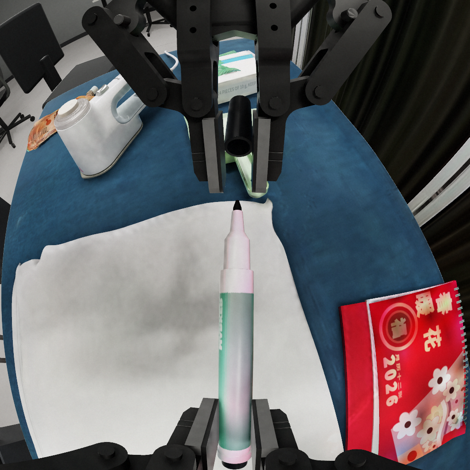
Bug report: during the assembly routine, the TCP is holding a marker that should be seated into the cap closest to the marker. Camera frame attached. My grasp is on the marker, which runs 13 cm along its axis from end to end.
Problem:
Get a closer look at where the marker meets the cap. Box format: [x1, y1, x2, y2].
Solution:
[150, 110, 340, 300]
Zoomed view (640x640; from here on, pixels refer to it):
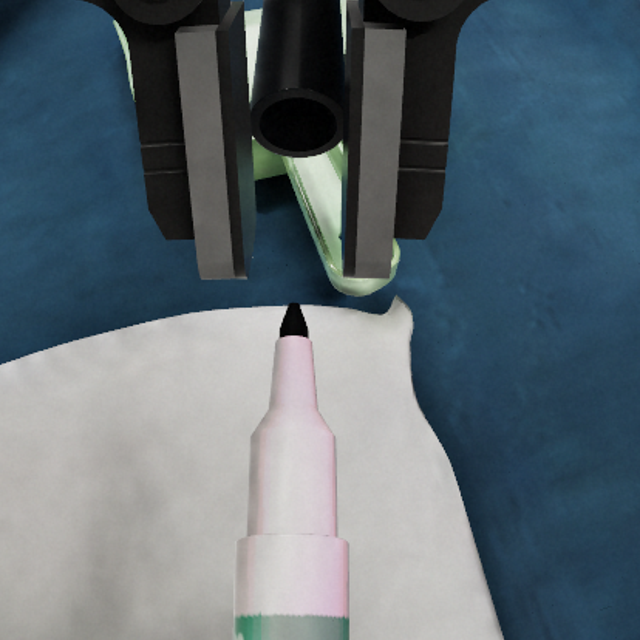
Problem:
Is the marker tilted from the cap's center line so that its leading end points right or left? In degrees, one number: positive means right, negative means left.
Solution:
-1
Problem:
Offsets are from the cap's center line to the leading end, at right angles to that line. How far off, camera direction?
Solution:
5.2 mm too far from the camera.
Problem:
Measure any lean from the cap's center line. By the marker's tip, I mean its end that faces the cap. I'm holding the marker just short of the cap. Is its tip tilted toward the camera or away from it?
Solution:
Toward the camera.
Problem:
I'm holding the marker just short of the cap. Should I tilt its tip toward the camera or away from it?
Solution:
Away from the camera.
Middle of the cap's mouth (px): [298, 125]
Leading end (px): [294, 304]
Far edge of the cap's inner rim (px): [297, 151]
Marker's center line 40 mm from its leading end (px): [291, 587]
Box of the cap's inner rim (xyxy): [259, 97, 337, 151]
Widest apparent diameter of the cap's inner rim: 78 px
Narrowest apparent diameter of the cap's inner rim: 54 px
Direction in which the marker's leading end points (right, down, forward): [0.01, -0.95, 0.30]
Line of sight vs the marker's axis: 64°
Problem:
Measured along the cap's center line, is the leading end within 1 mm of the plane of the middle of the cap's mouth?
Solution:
No
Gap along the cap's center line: 31.1 mm
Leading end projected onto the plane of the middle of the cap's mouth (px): [298, 147]
